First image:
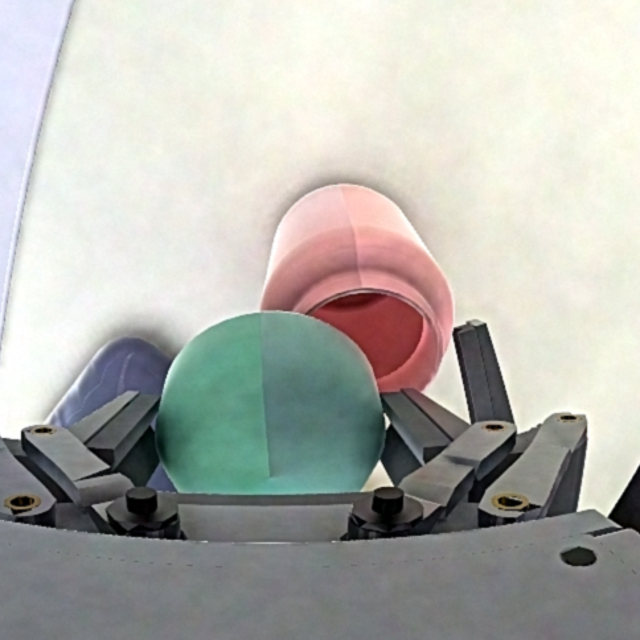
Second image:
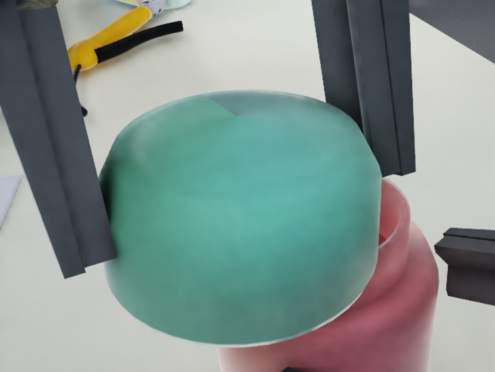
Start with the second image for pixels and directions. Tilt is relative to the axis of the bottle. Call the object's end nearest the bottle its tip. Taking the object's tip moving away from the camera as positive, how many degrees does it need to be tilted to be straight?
2°
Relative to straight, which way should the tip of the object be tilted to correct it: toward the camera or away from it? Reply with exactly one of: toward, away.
away
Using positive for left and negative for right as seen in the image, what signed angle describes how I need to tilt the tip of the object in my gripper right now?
-4°
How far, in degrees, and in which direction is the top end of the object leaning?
4° to the right
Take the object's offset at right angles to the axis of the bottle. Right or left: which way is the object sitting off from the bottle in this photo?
left
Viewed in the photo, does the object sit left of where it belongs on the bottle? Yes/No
Yes
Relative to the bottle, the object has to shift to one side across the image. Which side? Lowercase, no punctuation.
right
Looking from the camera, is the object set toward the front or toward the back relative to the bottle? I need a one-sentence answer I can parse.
It is set toward the front.
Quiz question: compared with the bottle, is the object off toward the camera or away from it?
Toward it
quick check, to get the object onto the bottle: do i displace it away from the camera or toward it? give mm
away from the camera, 26.1 mm
